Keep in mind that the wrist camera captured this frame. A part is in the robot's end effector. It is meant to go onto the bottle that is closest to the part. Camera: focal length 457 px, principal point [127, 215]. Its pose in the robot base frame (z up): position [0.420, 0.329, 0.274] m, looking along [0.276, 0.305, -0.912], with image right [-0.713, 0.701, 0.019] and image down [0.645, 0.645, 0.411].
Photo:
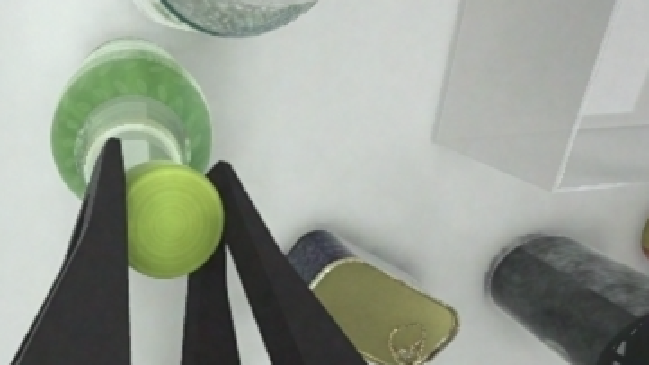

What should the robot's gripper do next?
Swing the part's tail end 13° left and 10° away from the camera, pivoting on its leading end. Move the part 5.4 mm left and 6.4 mm towards the camera. Then guide it straight on.

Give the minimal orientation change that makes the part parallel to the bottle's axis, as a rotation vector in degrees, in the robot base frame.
[0, 16, 0]

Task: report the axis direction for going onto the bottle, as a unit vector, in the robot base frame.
[0.00, 0.00, -1.00]

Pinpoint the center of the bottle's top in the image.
[133, 183]

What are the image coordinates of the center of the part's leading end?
[157, 214]

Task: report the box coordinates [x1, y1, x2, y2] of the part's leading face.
[103, 159, 209, 267]

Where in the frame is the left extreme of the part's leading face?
[103, 225]

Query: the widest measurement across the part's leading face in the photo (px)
111

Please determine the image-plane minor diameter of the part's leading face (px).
103

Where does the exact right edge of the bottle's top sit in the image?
[178, 176]

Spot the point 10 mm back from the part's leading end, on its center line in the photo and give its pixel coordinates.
[168, 223]

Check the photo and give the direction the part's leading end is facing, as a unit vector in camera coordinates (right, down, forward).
[-0.21, -0.21, 0.95]

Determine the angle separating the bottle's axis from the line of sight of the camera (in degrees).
20

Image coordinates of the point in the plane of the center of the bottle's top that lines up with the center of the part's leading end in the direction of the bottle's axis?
[155, 200]

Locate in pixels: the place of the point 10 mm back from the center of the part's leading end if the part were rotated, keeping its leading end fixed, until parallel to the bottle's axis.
[160, 231]
